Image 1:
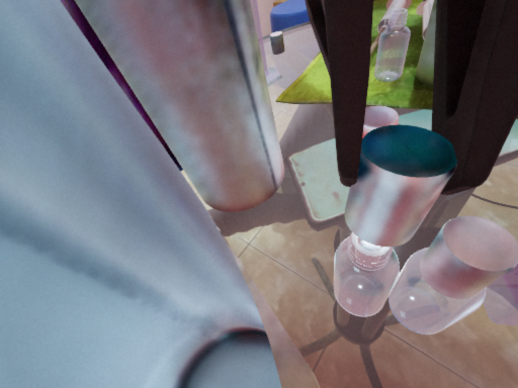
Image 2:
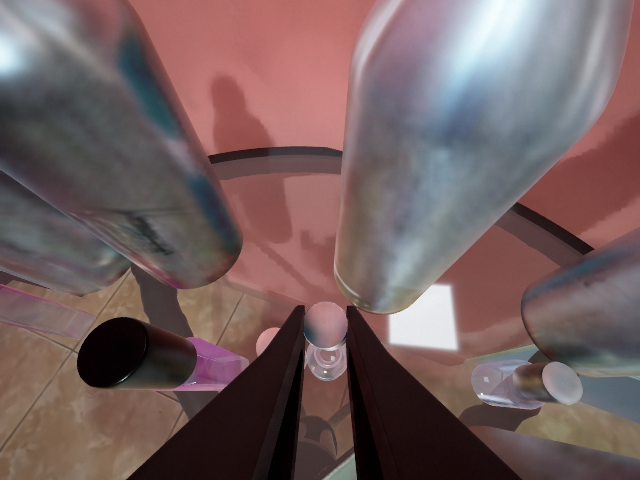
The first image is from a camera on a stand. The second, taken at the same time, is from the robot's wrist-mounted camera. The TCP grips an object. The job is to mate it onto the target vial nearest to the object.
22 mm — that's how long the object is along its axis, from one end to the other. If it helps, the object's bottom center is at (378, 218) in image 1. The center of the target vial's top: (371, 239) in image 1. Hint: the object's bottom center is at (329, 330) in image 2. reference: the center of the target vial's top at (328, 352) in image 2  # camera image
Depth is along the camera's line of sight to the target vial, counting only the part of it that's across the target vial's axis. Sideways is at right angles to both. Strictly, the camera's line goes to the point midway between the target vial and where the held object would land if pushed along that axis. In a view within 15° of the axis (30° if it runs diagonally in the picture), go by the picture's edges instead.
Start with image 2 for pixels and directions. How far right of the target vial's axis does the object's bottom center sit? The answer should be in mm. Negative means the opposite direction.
0.4
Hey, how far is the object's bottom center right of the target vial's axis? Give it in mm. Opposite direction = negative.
0.4
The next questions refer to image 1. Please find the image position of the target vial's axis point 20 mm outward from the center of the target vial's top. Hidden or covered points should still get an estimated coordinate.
(379, 203)
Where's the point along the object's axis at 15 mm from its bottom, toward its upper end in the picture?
(396, 174)
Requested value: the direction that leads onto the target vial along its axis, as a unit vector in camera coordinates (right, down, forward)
[0.22, 0.63, 0.74]
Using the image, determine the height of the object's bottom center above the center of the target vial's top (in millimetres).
22.1
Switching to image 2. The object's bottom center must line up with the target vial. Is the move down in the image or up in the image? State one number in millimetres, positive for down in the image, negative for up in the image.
6.4
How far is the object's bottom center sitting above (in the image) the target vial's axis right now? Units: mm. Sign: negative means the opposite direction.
6.4
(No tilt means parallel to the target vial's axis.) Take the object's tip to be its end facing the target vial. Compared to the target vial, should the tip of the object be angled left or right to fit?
Left.
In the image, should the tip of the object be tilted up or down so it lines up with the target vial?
down
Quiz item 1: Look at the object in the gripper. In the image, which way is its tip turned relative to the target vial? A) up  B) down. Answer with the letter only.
A
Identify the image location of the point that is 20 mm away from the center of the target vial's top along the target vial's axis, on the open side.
(328, 346)
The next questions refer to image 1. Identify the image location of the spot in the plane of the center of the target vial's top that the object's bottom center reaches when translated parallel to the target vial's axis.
(368, 257)
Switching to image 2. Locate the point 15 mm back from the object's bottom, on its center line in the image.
(326, 326)
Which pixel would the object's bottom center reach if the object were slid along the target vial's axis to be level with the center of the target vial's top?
(328, 338)
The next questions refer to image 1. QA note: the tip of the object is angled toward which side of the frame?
Left
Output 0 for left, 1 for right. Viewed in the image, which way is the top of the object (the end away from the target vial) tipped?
1
